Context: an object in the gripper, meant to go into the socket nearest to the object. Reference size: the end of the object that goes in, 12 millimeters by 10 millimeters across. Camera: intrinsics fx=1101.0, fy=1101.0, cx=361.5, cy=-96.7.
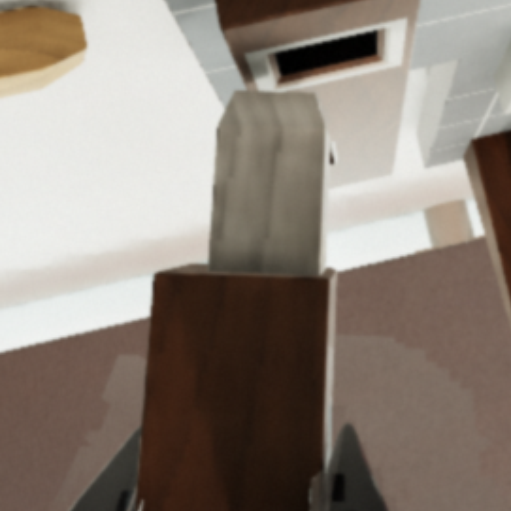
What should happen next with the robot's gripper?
Swing the object's rear end 15° right and 7° towards the camera, pivoting on its leading end. Move the object 5.6 mm right and 2.9 mm away from the camera. Then slide it straight in.
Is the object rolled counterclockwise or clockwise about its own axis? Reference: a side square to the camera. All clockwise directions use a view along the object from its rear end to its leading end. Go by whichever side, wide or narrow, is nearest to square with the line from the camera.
counterclockwise
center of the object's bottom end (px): [278, 97]
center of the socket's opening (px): [329, 59]
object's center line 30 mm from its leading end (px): [261, 434]
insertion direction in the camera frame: [-0.22, -0.90, 0.37]
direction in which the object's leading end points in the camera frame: [0.03, -0.96, 0.28]
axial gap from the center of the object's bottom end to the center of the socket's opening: 3.3 mm
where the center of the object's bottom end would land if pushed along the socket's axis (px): [272, 64]
